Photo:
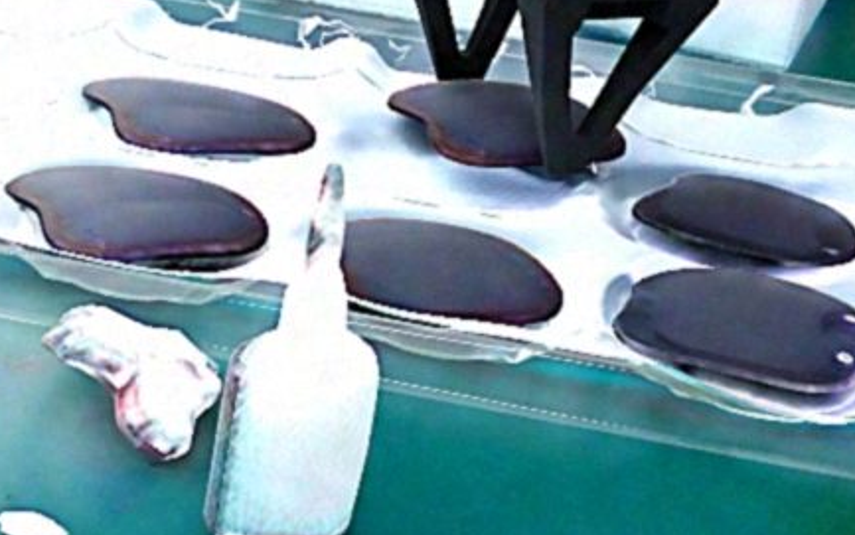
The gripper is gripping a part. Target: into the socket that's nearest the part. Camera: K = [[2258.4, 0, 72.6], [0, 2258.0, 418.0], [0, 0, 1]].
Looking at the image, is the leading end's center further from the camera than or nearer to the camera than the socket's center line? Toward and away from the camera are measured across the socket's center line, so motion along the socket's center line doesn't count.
further
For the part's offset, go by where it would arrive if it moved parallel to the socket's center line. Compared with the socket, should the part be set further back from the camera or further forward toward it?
Further forward
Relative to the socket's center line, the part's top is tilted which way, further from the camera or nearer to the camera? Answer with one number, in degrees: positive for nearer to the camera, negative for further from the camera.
1
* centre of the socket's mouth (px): [463, 158]
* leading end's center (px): [504, 128]
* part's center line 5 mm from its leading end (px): [506, 115]
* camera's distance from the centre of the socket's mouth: 80.8 cm
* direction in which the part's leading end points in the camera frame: [-0.08, 0.87, 0.48]
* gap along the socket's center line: 0.0054 m
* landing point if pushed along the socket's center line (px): [501, 142]
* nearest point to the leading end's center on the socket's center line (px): [466, 144]
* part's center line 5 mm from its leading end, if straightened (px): [506, 115]
